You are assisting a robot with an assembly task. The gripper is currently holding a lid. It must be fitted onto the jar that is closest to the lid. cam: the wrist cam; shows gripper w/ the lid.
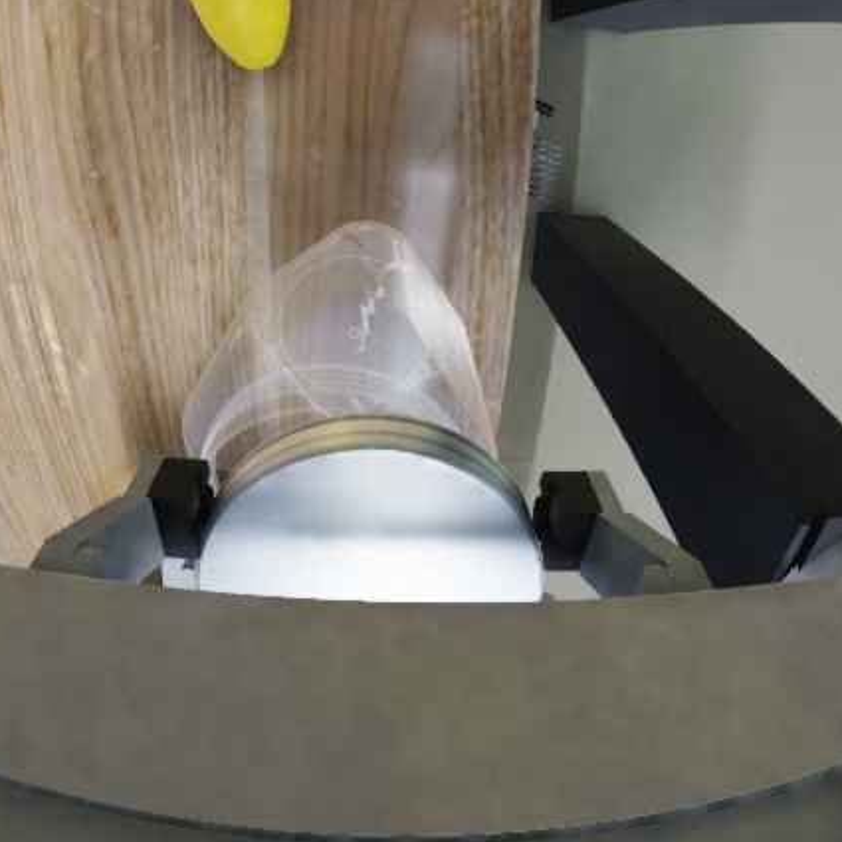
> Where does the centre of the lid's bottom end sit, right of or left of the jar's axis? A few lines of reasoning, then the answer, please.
Leading end at (369, 565), jar at (329, 527)
Gap along the axis ≈ 13.2 mm
Pushed straight on, it lands at (371, 530)
Its miss has a component of 41.6 px right
Scale that way ≈ 3.74 px/mm
Offset = 41.6 / 3.74 = 11.1 mm
Answer: right
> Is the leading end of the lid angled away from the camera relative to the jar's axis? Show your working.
If it were straight, the lid would be seen about 46° from end-on
It's seen about 37° from end-on
Its rear end leans 46 - 37 = 9° toward the camera, so its leading end points away from the camera
Answer: yes
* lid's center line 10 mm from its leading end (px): (369, 590)
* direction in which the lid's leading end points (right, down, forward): [0.02, -0.36, 0.93]
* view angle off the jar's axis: 43°
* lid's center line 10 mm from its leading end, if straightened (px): (368, 595)
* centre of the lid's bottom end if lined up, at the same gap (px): (325, 563)
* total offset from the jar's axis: 11.1 mm
